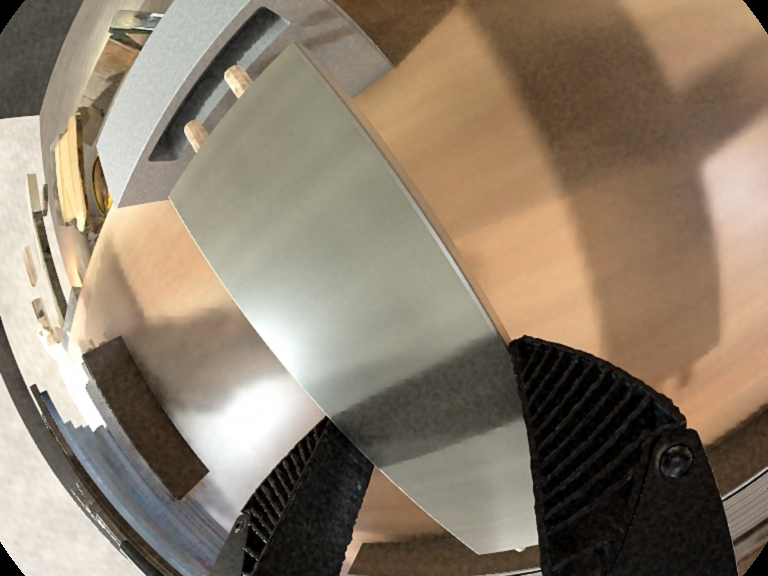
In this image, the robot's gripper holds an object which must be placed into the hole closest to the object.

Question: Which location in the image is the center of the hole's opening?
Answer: (207, 92)

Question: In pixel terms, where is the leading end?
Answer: (210, 98)

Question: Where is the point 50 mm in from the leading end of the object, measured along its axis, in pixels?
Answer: (298, 230)

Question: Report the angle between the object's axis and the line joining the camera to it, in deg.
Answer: 54°

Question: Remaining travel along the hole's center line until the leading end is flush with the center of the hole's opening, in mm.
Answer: 5.8 mm

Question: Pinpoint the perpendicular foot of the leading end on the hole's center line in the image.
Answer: (213, 104)

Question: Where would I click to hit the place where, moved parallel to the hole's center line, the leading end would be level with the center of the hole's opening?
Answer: (203, 87)

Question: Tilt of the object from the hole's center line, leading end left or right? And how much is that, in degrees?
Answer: Left, 4°

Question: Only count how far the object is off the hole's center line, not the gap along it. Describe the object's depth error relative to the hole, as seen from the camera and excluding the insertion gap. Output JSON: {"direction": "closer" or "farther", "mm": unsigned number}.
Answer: {"direction": "closer", "mm": 3.4}

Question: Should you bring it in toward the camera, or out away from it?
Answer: Out away from it

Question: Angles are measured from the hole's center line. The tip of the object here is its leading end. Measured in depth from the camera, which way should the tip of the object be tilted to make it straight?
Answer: Away from the camera

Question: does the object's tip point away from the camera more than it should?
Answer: no
